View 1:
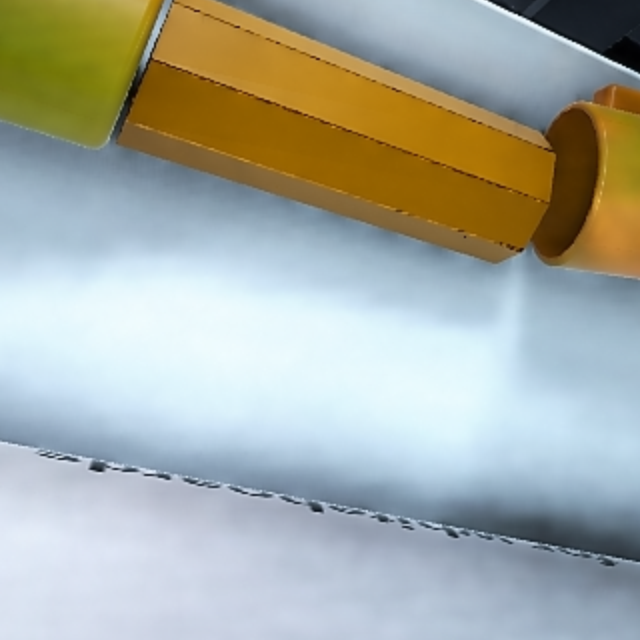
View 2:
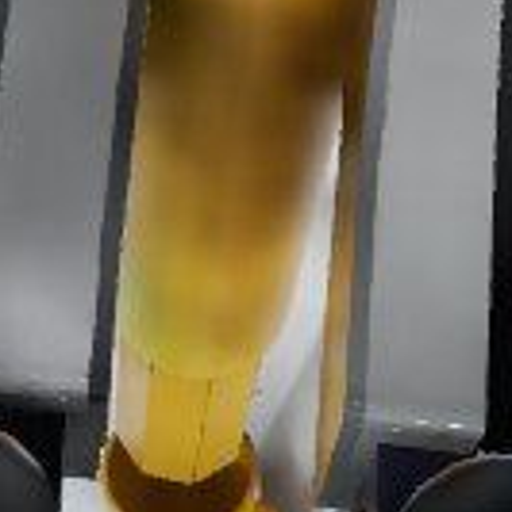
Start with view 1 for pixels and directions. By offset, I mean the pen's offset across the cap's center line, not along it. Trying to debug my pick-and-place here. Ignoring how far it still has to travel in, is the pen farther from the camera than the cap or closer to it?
Farther
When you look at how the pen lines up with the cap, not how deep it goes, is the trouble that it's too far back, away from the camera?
Yes
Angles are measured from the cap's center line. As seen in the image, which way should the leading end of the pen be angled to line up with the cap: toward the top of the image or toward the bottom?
top
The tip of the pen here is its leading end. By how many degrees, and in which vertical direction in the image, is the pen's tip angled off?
8° down
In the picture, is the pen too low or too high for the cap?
It's too low in the picture.
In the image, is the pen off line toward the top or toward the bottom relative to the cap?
Toward the bottom
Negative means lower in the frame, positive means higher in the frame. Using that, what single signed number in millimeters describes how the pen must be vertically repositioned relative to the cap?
+2.2 mm
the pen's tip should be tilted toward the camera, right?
yes
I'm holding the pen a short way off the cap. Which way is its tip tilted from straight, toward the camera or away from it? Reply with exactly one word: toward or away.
away
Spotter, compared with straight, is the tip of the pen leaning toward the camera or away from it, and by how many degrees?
Away from the camera, 4°
